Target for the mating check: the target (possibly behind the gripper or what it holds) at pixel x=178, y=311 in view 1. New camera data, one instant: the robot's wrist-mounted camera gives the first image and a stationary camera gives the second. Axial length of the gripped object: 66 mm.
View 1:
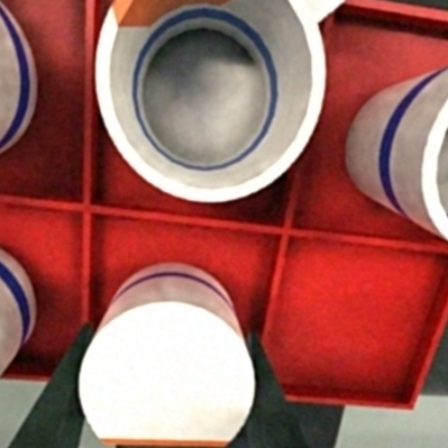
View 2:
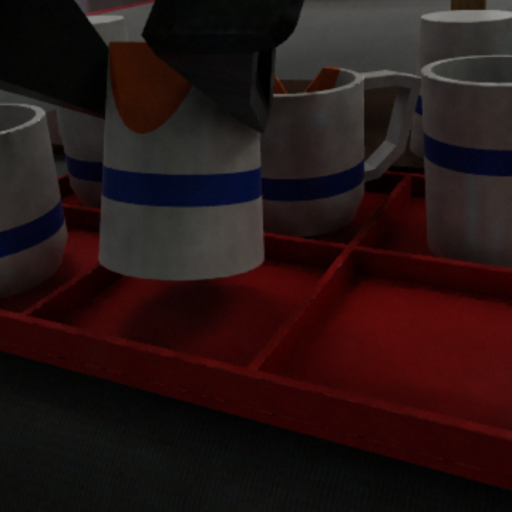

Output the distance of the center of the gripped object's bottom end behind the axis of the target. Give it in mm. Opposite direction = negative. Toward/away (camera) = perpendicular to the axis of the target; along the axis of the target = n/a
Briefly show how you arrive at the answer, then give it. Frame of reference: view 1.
View 1: leading end at (172, 327), target at (178, 311)
View 2: leading end at (182, 257), target at (196, 279)
Let g be the gap along the axis, d the offset away from view 1's camera, and s the offset to the right in view 1
s ≈ -2.5 mm
In view 1 it looks 6.4 mm out along the axis: 0.4 g + 0.91 d + 0.02 s = 6.4
In view 2 it looks 7.4 mm out along the axis: 0.89 g - 0.4 d - 0.24 s = 7.4
Solving: g = 9.0 mm, d = 3.1 mm
Answer: 3.1
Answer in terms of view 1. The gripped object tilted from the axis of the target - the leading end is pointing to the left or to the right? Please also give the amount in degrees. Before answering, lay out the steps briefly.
Leading end at (172, 327)
50 mm back along its center line: (169, 367)
If it were straight, that would be at (167, 400)
The difference has a component of 0.3 px to the right
At about 3.42 px/mm, that's 0.3 / 3.42 = 0.1 mm
Its back end leans asin(0.1 / 50) = 0° that way
Answer: 0°
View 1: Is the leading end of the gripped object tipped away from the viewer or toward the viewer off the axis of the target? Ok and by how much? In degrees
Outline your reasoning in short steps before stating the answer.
If it were straight, the gripped object would be seen about 26° from end-on
It's seen about 14° from end-on
Its back end leans 26 - 14 = 12° toward the viewer, so its leading end points away from the viewer
Answer: 12° away
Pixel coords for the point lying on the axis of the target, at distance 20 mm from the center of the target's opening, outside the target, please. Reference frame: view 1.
(178, 332)
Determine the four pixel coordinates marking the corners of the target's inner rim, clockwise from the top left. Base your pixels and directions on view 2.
(25, 315), (164, 221), (345, 247), (246, 368)
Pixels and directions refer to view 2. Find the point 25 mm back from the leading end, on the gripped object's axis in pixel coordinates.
(183, 179)
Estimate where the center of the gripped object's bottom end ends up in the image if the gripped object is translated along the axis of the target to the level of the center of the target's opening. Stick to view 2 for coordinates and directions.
(185, 282)
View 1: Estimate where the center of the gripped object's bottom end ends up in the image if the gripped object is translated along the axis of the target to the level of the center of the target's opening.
(172, 317)
